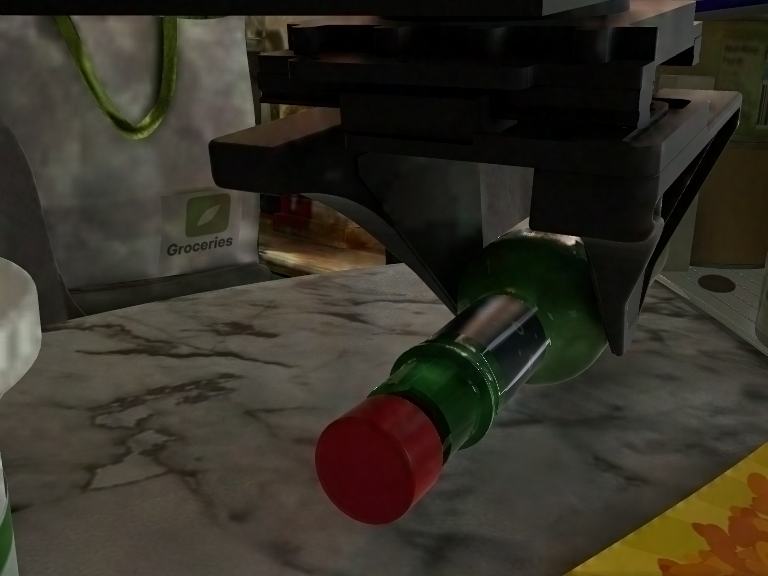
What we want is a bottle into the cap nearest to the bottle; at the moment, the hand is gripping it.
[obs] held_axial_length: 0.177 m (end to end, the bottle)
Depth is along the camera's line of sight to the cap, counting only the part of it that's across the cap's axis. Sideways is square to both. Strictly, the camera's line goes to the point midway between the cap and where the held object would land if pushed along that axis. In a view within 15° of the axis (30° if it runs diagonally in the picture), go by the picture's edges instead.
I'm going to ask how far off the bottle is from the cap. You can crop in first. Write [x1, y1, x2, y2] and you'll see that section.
[290, 280, 570, 560]
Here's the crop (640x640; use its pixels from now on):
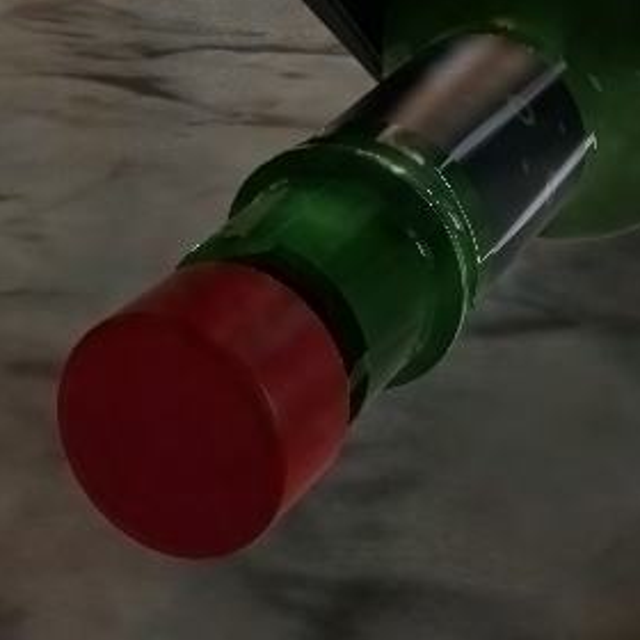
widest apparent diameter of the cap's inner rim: 242 px
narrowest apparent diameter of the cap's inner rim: 191 px
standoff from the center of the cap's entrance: 3.9 mm
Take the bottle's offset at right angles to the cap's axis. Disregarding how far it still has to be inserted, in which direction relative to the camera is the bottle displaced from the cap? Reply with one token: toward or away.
toward
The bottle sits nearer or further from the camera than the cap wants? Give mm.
Nearer, 2.0 mm.
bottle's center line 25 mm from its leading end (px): (371, 240)
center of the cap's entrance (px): (237, 378)
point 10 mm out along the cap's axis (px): (284, 338)
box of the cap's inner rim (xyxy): [134, 265, 345, 490]
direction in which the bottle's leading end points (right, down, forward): [-0.49, 0.29, -0.82]
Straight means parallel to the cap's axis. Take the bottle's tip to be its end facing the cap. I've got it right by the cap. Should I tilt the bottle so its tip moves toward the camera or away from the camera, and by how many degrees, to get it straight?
Tip toward the camera, 4°
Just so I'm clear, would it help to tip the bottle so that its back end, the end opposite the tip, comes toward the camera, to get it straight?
No
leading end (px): (262, 344)
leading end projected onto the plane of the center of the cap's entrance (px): (243, 360)
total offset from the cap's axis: 2.2 mm
